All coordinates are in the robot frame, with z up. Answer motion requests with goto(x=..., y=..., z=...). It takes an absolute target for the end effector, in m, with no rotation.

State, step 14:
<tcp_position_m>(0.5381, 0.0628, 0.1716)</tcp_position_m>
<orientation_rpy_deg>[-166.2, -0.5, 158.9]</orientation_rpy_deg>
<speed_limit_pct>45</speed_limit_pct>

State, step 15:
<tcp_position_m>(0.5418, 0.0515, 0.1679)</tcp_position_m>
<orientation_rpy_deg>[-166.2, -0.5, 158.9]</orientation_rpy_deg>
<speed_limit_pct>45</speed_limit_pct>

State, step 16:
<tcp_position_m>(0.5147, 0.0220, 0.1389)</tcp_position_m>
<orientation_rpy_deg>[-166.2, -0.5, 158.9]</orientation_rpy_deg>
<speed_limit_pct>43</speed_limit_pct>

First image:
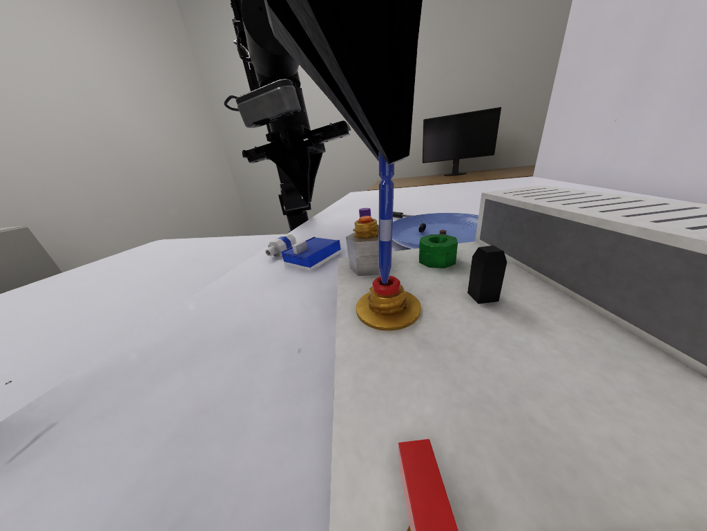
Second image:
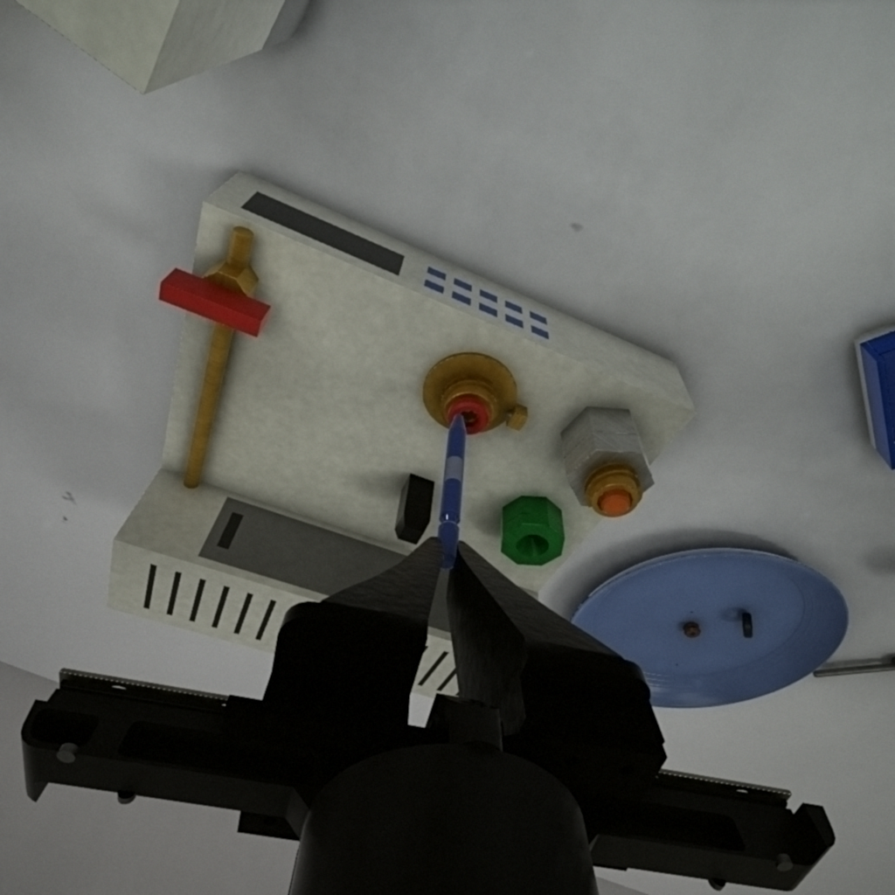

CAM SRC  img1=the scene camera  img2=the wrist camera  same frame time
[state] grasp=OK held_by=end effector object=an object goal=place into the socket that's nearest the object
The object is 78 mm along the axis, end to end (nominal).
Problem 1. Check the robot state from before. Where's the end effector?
(0.5147, 0.0220, 0.1389)
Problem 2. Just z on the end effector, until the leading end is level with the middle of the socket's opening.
goto(x=0.5147, y=0.0220, z=0.1367)
